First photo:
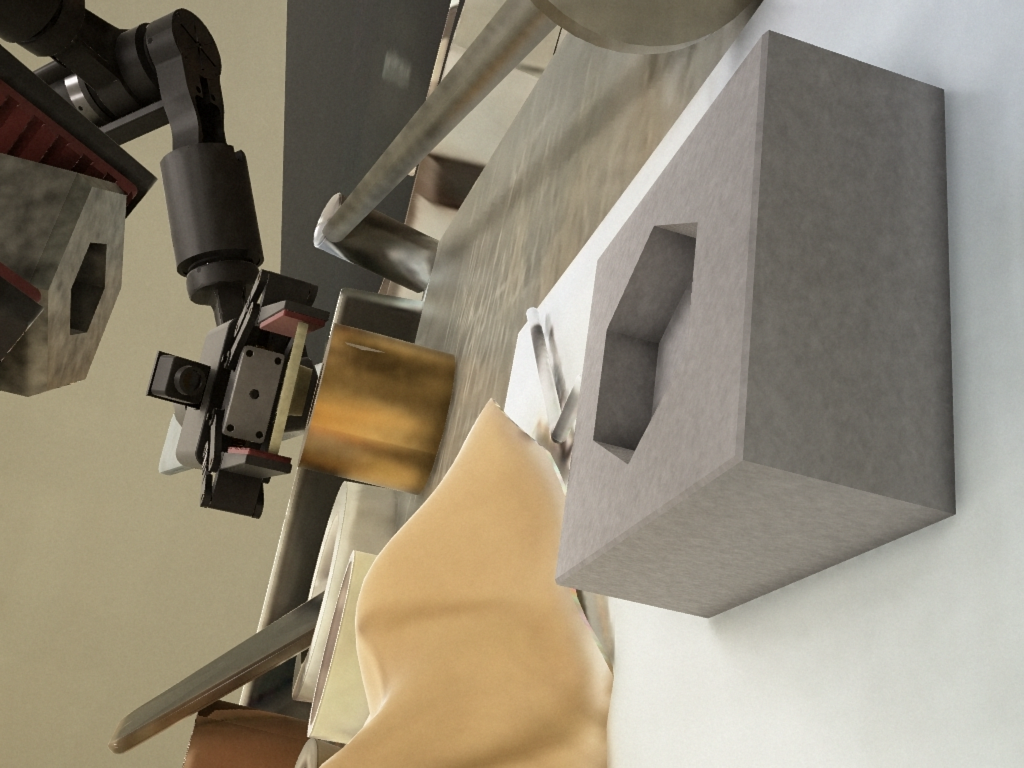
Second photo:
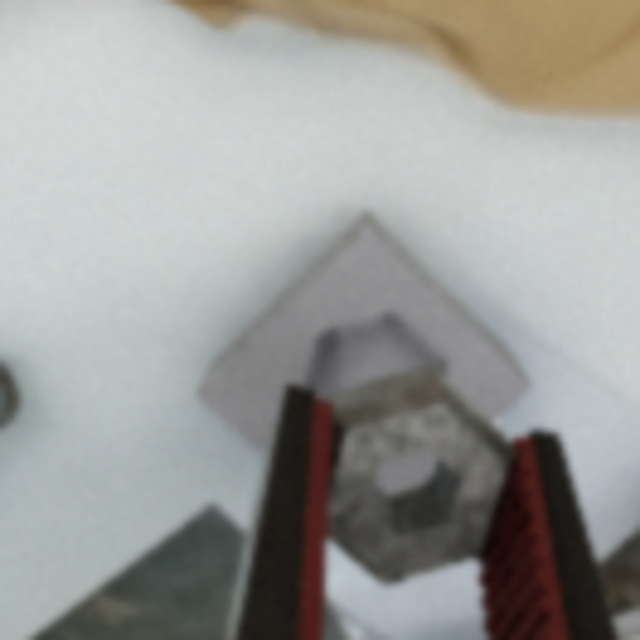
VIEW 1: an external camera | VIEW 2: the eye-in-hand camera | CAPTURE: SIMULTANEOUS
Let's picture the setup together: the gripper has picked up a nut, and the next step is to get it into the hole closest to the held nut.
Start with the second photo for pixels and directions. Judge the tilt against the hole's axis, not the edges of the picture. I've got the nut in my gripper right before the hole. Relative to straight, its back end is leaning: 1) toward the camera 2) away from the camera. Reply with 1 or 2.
1
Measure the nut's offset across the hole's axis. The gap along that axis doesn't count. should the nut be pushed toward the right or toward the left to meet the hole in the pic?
toward the left
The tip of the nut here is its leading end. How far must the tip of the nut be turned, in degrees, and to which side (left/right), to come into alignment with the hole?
6 degrees, right
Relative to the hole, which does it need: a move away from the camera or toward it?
away
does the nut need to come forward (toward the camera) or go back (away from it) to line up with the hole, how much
back, 14.4 mm
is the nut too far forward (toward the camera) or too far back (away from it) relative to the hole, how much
too far forward, 14.4 mm
